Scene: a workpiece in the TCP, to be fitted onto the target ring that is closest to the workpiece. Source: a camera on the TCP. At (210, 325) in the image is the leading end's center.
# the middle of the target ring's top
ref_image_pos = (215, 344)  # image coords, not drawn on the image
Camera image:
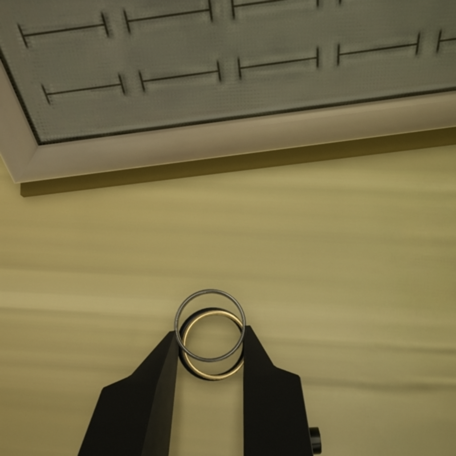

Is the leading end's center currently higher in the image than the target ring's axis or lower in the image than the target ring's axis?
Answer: higher
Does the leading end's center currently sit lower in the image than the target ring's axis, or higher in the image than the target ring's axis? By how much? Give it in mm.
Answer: higher, 4.4 mm
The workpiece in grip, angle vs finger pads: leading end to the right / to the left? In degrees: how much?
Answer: Unclear from this view: somewhere between 11° left and 17° right. I'd look again from closer, or from another side.
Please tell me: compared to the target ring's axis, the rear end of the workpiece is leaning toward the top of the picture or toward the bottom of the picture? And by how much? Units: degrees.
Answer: Hard to tell from this view: somewhere between 15° up and 15° down. A closer look or another angle would help.
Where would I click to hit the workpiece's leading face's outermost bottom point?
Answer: (210, 362)
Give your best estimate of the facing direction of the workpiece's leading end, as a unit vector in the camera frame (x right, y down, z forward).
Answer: [0.07, 0.31, 0.95]
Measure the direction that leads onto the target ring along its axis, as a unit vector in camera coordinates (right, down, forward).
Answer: [0.06, 0.29, 0.96]
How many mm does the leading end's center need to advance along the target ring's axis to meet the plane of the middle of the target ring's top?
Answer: Unclear from nearly end-on: roughly 4 to 21 mm. A side view would help.
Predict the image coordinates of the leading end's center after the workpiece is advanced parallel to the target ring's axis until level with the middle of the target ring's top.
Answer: (214, 330)
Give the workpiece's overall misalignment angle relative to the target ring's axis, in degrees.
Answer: 1°
